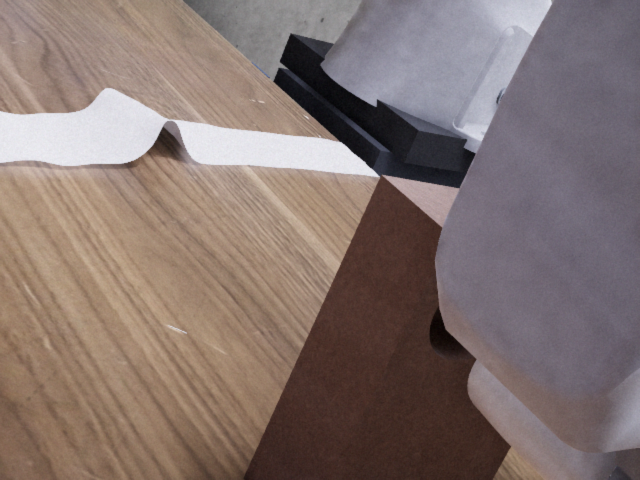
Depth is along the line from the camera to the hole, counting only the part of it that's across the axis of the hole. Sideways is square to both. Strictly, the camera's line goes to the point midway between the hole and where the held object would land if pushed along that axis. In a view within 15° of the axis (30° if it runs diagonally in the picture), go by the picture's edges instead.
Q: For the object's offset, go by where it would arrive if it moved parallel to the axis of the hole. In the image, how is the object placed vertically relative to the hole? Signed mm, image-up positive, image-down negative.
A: -3.1 mm
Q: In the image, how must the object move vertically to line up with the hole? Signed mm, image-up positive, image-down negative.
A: +3.1 mm
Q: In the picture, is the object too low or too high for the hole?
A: It's too low in the picture.
